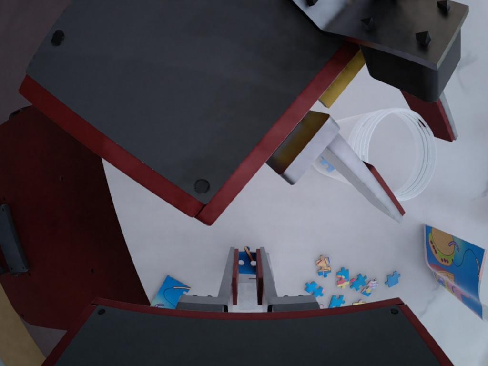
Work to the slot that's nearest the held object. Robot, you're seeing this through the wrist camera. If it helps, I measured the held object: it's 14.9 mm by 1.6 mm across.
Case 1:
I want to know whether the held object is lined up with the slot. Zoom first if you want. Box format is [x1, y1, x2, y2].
[200, 220, 300, 320]
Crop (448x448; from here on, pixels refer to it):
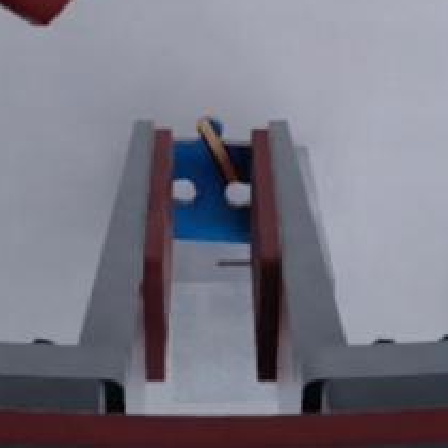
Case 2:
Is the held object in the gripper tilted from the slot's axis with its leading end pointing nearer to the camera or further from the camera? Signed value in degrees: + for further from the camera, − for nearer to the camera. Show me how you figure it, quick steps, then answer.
If it were straight, the held object would be seen about 60° from end-on
It's seen about 58° from end-on
Its back end leans 60 - 58 = 2° nearer to the camera, so its leading end points further from the camera
=> 2
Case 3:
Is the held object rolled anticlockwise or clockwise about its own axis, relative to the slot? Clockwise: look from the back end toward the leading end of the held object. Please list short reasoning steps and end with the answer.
Across its leading end, its midline runs from [169, 237] to [252, 242]
Matched to the slot, that would run from [169, 240] to [252, 239]
So it's rolled about 8° clockwise
=> clockwise
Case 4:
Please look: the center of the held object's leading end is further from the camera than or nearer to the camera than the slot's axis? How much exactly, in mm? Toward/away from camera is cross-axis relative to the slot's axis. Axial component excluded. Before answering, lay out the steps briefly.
Leading end at [210, 240], slot at [259, 262]
Gap along the axis ≈ 9.8 mm
Pushed straight in, it lands at [211, 285]
Its miss has a component of 22.7 px nearer to the camera
Scale that way ≈ 2.74 px/mm
Offset = 22.7 / 2.74 = 8.3 mm
=> nearer, 8.3 mm
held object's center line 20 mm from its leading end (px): [210, 142]
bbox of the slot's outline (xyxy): [217, 258, 300, 266]
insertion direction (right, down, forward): [0.02, 0.99, 0.15]
